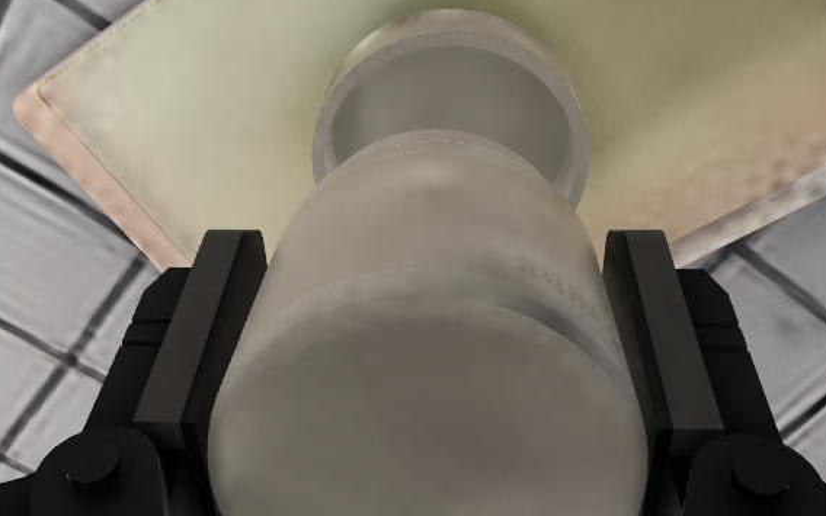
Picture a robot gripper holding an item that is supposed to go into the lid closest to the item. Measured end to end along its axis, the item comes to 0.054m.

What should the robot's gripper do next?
Swing the item's rear end 5° farther from the camera, pivoting on its leading end. Move the item 0.002 m right and 0.007 m closer to the camera. Then guide it straight in.

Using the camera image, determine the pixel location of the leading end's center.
x=436, y=254

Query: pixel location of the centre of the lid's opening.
x=449, y=165

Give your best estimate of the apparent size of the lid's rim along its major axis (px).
251 px

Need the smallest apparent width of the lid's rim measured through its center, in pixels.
225 px

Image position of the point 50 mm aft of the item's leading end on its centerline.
x=425, y=462

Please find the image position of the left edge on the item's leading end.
x=304, y=252

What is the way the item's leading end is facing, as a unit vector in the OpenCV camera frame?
[0.05, -0.42, 0.90]

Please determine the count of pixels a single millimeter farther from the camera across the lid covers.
5.3

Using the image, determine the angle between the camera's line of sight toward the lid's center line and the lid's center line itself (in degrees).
26°

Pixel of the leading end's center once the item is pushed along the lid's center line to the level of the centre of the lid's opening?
x=437, y=202

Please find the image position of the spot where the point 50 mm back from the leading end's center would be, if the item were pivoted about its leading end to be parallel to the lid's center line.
x=430, y=491

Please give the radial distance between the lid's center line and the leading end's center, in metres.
0.007 m
